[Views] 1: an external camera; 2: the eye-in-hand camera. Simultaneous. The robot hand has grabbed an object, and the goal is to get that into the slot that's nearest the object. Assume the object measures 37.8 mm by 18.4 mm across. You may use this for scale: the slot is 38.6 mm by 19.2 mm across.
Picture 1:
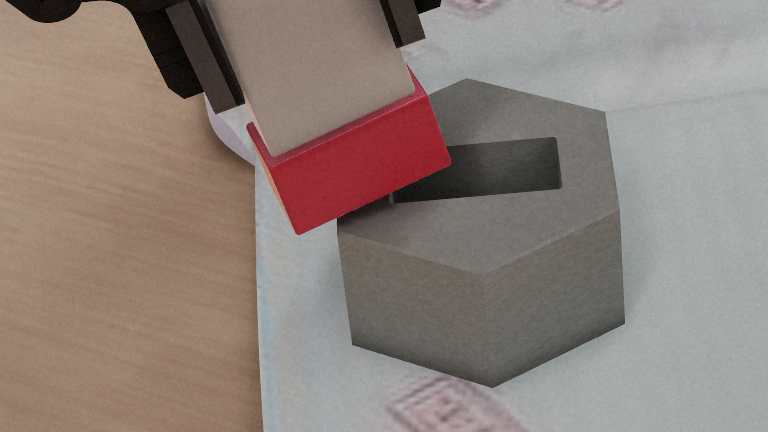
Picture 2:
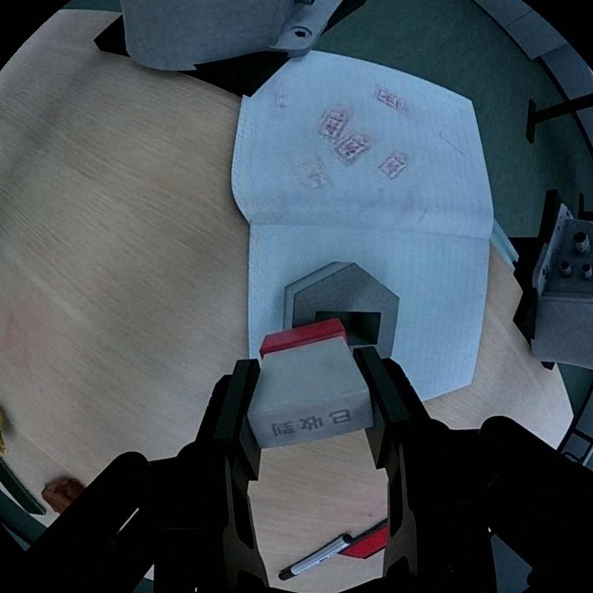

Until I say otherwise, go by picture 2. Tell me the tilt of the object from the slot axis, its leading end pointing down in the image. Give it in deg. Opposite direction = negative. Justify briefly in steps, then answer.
Leading end at [305, 343]
50 mm back along its center line: [309, 395]
If it were straight, that would be at [338, 390]
The difference has a component of 3.0 px down in the image
At about 2.61 px/mm, that's 3.0 / 2.61 = 1.1 mm
Its back end leans asin(1.1 / 50) = 1° that way, so its leading end points up in the image
Answer: -1
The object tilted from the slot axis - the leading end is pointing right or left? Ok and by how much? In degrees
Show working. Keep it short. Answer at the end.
Leading end at [305, 343]
50 mm back along its center line: [309, 395]
If it were straight, that would be at [338, 390]
The difference has a component of 28.3 px left
At about 2.97 px/mm, that's 28.3 / 2.97 = 9.5 mm
Its back end leans asin(9.5 / 50) = 11° that way, so its leading end points right
Answer: right, 11°
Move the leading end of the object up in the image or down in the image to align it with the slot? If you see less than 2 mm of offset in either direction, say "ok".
up
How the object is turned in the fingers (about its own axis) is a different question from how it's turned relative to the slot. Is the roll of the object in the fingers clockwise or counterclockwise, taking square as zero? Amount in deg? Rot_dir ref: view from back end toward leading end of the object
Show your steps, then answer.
Across its leading end, its midline runs from [269, 351] to [341, 334]
Square in the fingers, that would run from [268, 346] to [342, 338]
So it's rolled about 8° counterclockwise
Answer: counterclockwise, 8°
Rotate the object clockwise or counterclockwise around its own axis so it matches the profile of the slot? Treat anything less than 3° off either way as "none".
clockwise
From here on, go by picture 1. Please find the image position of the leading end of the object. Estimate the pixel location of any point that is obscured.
[362, 178]
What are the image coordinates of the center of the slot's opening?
[473, 169]
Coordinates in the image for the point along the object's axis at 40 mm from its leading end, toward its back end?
[308, 41]
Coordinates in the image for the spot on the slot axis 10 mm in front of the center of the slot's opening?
[470, 134]
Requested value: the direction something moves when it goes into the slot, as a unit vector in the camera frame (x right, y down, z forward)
[0.09, 0.77, 0.63]
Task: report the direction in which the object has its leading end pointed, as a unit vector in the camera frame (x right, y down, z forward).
[0.28, 0.72, 0.64]
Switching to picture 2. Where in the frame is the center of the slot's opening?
[348, 328]
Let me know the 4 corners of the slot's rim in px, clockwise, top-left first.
[315, 310], [381, 312], [377, 344], [312, 346]
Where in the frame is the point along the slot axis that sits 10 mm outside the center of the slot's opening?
[355, 334]
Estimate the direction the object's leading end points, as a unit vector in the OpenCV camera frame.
[0.01, -0.17, 0.99]
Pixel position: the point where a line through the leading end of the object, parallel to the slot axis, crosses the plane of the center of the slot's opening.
[303, 340]
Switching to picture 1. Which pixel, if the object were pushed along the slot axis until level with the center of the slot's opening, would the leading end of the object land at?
[364, 196]
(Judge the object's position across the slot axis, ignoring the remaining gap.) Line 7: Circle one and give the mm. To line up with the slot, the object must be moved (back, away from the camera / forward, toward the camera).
Back, away from the camera, 5.3 mm
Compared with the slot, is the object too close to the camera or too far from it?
Too close
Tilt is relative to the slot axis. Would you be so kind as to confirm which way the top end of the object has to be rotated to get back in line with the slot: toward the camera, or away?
Away
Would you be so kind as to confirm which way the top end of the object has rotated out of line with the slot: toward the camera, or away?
Toward
